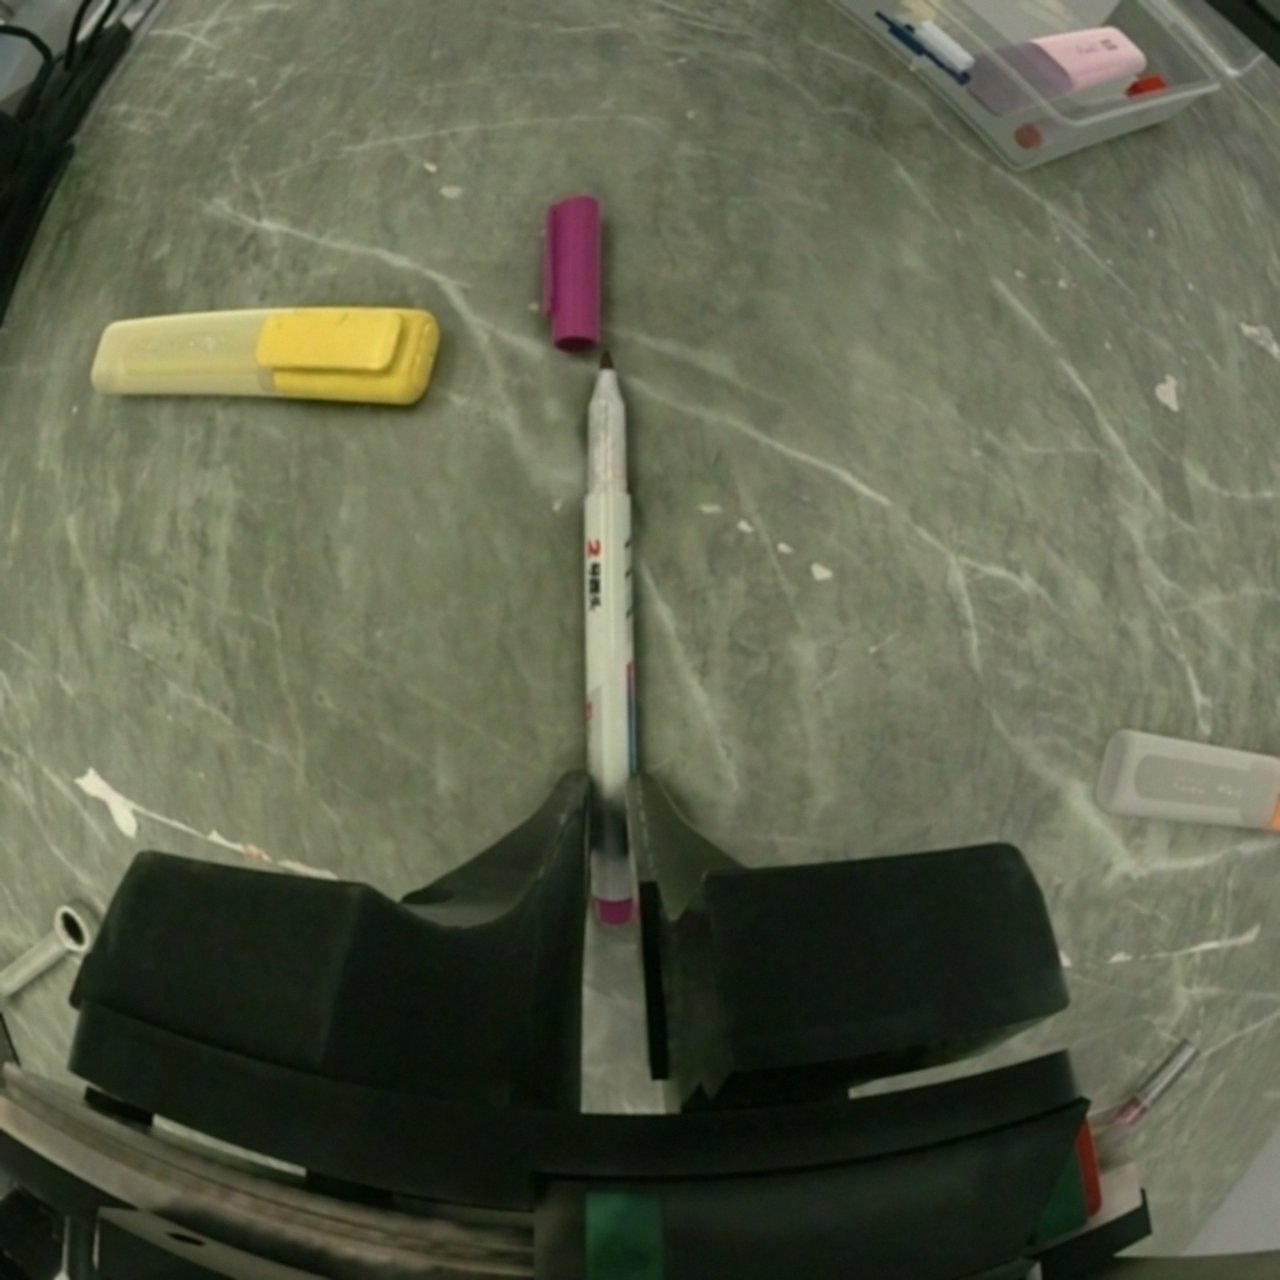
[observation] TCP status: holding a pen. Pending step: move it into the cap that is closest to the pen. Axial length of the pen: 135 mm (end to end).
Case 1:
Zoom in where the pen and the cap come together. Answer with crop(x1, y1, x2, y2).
crop(520, 320, 690, 490)
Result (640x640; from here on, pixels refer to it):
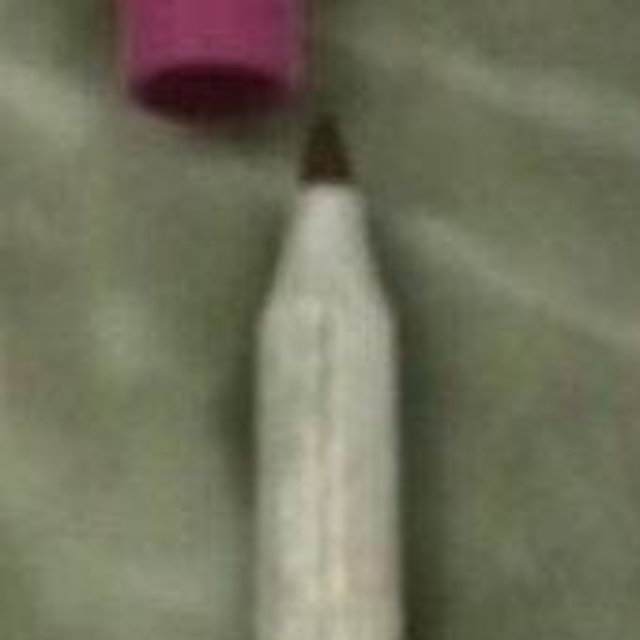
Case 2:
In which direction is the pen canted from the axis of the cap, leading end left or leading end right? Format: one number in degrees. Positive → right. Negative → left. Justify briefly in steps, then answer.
Leading end at [325, 116]
20 mm back along its center line: [326, 418]
If it were straight, that would be at [331, 417]
The difference has a component of 4.2 px left
At about 16.64 px/mm, that's 4.2 / 16.64 = 0.3 mm
Its tail end leans asin(0.3 / 20) = 1° that way, so its leading end points right
Answer: 1
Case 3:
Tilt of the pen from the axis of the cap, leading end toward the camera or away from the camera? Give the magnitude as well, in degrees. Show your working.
Leading end at [325, 116]
20 mm back along its center line: [326, 418]
If it were straight, that would be at [331, 417]
The difference has a component of 0.7 px away from the camera
At about 4.49 px/mm, that's 0.7 / 4.49 = 0.2 mm
Its tail end leans asin(0.2 / 20) = 1° that way, so its leading end points toward the camera
Answer: 1 degree toward
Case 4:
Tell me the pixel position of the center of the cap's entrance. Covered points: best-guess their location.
[210, 93]
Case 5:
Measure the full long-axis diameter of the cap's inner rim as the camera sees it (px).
150
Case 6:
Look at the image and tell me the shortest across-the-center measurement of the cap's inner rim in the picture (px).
58
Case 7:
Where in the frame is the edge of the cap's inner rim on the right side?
[285, 91]
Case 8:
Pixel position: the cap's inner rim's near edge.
[208, 63]
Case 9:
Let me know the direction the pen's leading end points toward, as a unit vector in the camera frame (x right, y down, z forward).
[-0.01, -1.00, -0.06]
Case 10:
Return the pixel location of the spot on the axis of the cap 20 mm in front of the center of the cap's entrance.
[211, 392]
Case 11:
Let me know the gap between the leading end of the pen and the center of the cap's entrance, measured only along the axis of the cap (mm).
1.9
